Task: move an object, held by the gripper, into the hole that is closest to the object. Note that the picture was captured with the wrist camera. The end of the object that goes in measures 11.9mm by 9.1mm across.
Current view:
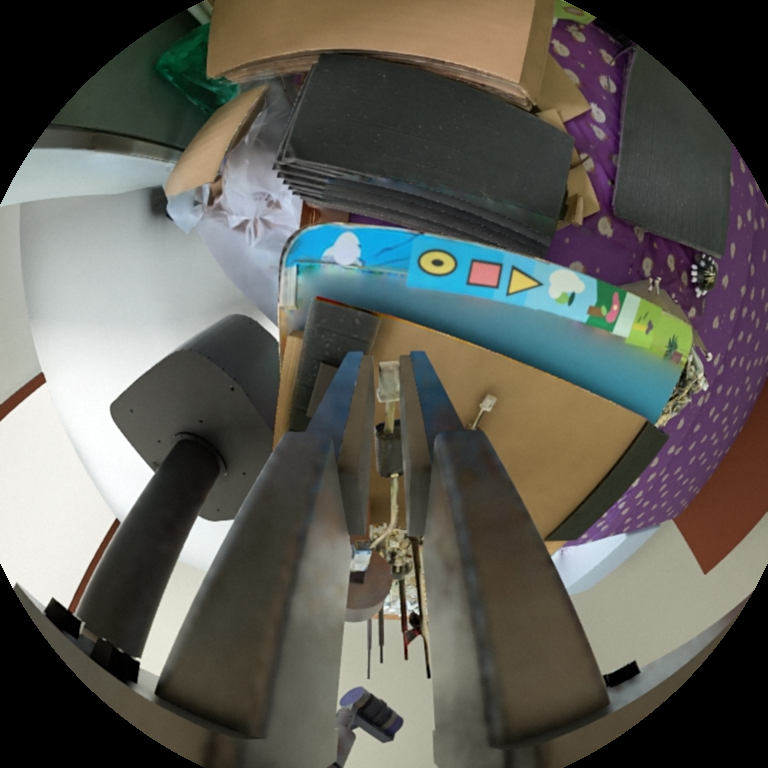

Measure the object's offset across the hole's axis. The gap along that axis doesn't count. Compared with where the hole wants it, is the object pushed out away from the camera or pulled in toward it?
Pulled in

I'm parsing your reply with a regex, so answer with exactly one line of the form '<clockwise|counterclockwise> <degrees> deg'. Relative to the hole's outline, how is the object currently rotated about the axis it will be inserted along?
counterclockwise 16 deg
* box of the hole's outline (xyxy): [344, 568, 365, 584]
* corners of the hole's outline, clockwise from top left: x=346, y=568, x=365, y=570, x=364, y=584, x=344, y=581
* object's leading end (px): x=356, y=565
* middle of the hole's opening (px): x=355, y=576
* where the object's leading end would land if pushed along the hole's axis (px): x=354, y=580
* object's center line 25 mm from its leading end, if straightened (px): x=359, y=548
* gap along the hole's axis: 2.7 cm

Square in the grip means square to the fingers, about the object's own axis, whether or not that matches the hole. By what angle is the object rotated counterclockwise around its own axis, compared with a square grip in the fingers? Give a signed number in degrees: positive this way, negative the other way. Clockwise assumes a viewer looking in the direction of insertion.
14
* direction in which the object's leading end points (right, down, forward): [-0.16, 0.86, 0.49]
